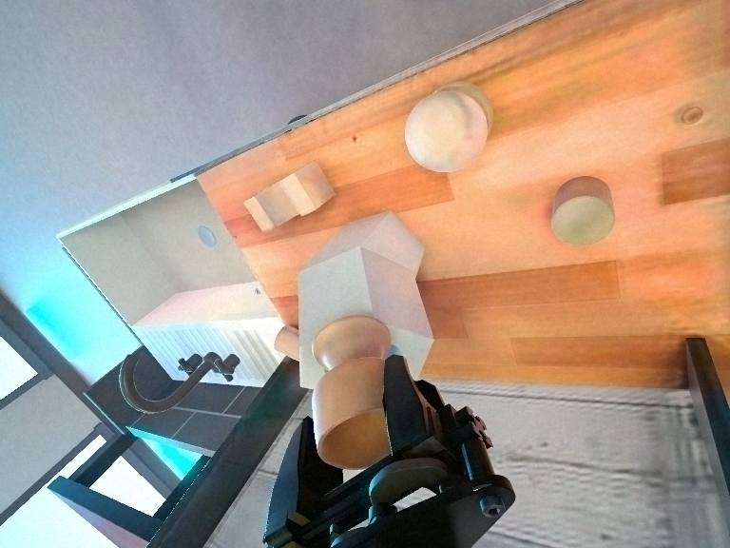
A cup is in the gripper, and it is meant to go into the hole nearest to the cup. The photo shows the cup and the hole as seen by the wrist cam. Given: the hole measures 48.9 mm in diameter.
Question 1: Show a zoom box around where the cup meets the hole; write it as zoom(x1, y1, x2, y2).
zoom(210, 200, 490, 480)
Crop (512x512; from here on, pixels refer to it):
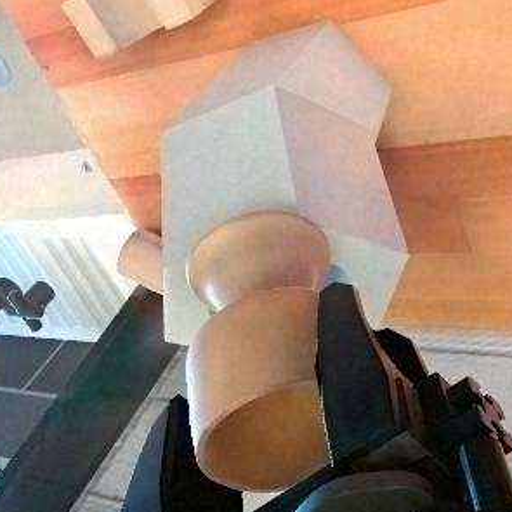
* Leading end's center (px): (259, 263)
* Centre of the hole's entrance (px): (282, 301)
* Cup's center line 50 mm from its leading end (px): (291, 418)
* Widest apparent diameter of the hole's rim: 148 px
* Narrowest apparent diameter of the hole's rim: 76 px
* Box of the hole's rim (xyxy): [208, 258, 355, 337]
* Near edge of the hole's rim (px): (277, 260)
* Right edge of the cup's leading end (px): (330, 249)
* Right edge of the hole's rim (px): (355, 289)
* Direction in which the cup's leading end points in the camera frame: [-0.18, -0.58, 0.79]
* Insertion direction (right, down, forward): [-0.14, -0.71, 0.69]
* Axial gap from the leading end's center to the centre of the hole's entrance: 4 mm
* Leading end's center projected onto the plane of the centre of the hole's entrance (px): (257, 252)
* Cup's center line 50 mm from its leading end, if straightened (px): (282, 436)

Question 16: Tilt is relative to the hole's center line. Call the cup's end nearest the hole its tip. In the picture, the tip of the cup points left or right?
left

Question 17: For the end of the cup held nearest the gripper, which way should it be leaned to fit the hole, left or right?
left

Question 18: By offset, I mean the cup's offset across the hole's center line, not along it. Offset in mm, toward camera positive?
30 mm

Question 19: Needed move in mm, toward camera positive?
-30 mm

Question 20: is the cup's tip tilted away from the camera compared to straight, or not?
yes

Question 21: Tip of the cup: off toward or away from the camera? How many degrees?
Away, 9°
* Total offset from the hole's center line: 31 mm
